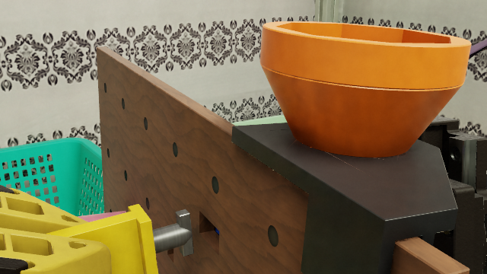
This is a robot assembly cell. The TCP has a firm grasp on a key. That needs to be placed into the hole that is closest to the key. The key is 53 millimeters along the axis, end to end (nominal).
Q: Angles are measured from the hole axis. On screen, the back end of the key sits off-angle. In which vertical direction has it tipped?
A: Down
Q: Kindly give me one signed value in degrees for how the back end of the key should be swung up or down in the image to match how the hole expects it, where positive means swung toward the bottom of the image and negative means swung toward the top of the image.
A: -5°
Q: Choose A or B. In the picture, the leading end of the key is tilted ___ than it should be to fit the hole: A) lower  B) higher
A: B
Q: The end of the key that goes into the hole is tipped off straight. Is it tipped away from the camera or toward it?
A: toward
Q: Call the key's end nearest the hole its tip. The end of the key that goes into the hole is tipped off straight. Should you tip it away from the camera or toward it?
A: away
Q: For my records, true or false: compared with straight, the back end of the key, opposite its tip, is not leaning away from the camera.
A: False
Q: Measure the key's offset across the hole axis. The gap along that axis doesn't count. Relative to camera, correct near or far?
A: Far
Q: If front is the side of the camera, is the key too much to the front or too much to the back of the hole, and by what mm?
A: Too much to the front, 2 mm.
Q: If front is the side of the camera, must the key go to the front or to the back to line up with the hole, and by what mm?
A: To the back, 2 mm.
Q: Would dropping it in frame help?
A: Yes
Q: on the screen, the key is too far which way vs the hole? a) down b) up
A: b
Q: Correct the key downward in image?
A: Yes
